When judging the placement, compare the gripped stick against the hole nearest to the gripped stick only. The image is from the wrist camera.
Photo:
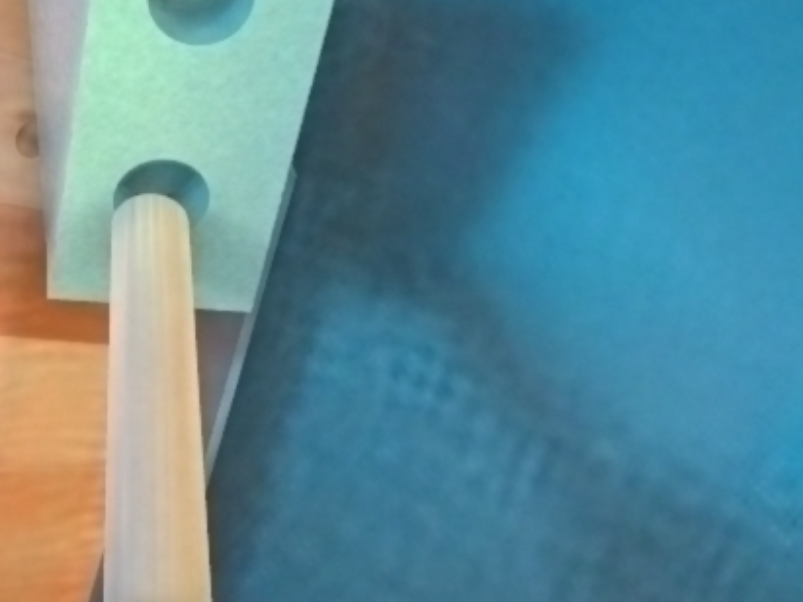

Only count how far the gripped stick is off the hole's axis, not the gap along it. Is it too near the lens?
No

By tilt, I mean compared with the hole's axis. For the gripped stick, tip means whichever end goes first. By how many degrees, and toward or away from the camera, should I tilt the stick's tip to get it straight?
4 degrees, away from the camera.

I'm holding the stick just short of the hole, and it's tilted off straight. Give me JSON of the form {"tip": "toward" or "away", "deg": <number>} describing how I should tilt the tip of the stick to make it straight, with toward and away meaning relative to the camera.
{"tip": "away", "deg": 4}

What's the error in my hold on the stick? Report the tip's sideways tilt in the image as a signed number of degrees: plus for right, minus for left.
5°

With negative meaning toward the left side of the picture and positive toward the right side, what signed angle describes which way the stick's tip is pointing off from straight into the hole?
+5°

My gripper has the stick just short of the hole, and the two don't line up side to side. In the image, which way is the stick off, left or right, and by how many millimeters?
Left, 2.8 mm

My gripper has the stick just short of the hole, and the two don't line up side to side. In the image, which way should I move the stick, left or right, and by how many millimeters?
Right, 2.8 mm

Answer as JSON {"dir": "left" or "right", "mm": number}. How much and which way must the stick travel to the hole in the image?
{"dir": "right", "mm": 2.8}
